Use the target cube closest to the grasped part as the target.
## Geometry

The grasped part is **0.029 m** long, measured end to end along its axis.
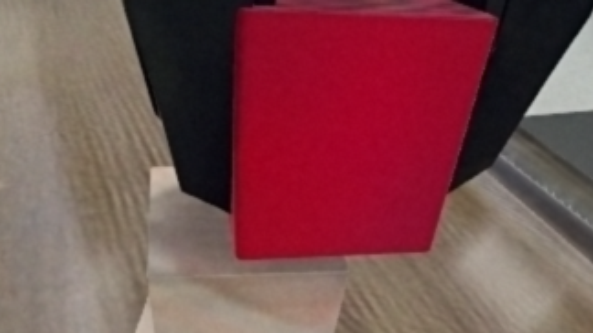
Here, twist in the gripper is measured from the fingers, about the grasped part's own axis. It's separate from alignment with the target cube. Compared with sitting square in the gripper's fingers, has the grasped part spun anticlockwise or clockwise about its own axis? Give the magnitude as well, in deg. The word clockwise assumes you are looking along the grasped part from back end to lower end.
7° clockwise
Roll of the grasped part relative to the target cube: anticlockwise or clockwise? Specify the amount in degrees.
1° anticlockwise
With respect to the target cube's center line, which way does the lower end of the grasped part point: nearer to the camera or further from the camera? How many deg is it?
7° nearer
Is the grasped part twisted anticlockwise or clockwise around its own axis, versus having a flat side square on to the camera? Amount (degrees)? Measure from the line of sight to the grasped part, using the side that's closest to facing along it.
15° anticlockwise
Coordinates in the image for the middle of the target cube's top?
[242, 213]
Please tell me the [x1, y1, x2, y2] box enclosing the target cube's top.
[145, 163, 352, 276]
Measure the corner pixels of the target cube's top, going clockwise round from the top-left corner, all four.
[149, 163], [314, 166], [352, 271], [145, 276]
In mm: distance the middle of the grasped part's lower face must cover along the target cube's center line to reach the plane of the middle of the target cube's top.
3 mm
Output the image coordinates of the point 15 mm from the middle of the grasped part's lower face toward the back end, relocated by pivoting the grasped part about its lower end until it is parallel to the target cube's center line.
[331, 116]
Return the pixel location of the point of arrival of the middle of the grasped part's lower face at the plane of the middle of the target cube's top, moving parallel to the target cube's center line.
[313, 222]
